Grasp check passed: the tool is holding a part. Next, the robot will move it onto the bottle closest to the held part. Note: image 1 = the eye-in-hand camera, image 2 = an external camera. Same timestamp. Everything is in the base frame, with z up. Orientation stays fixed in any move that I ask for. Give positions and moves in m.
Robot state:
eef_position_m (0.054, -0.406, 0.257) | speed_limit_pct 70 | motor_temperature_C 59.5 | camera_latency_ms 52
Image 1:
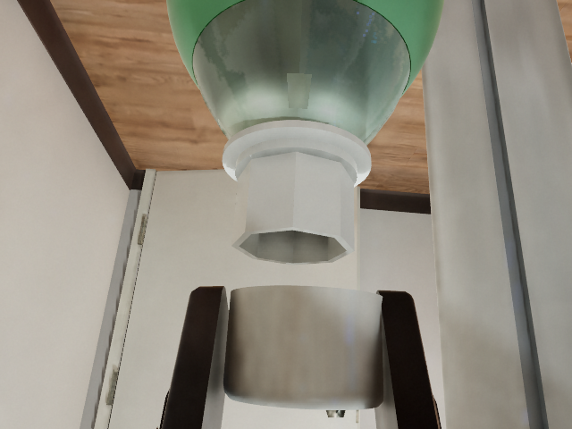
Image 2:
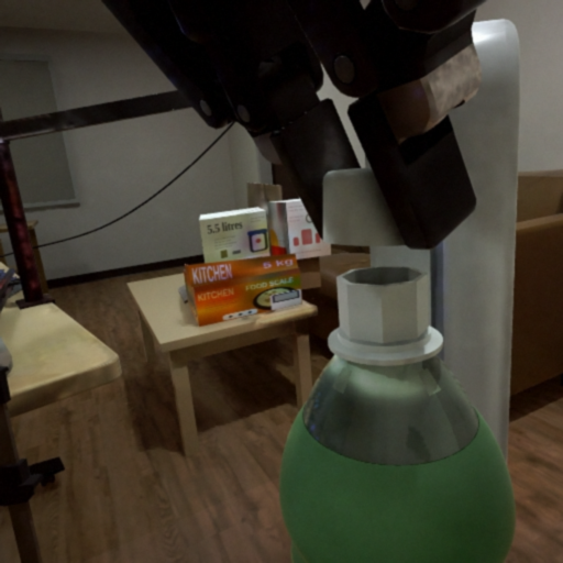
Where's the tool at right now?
(0.054, -0.406, 0.257)
